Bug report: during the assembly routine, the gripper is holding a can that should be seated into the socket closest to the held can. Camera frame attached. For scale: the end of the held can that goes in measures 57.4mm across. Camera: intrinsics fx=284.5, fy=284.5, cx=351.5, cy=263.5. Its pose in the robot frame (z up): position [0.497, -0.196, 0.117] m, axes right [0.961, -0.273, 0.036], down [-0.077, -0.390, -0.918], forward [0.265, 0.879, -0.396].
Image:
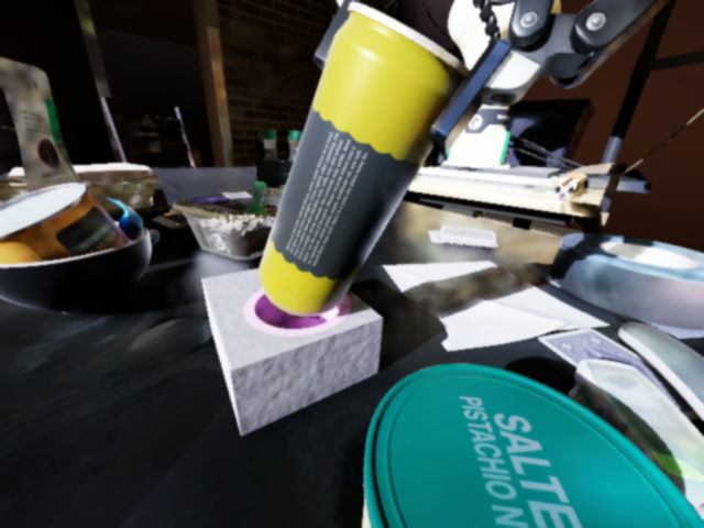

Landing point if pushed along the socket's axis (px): (299, 303)
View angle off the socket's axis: 59 deg
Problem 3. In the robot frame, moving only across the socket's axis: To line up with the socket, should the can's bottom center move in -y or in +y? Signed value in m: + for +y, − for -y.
0.0006
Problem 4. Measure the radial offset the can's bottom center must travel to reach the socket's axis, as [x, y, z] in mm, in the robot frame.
[-0.4, 0.6, 0.0]
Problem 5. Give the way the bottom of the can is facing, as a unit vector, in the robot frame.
[-0.31, 0.31, -0.90]
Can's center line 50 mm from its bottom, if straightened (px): (296, 214)
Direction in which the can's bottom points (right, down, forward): [-0.42, 0.73, 0.54]
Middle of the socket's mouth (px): (299, 303)
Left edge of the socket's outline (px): (254, 306)
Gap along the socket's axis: 0.0121 m
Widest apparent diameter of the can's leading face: 76 px
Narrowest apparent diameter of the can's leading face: 51 px
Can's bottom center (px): (299, 288)
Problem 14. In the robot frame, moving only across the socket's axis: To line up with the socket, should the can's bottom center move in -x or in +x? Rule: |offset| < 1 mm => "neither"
neither
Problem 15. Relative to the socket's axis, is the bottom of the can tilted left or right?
Left
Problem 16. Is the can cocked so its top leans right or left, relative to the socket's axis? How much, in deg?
Right, 20 deg
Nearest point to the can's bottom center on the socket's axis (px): (298, 287)
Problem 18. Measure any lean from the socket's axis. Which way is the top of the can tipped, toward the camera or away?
toward
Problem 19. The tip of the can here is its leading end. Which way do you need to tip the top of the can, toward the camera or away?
away
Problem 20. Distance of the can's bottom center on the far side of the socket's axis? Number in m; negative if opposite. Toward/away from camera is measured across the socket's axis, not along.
-0.0006
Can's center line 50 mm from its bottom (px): (326, 228)
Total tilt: 26 deg
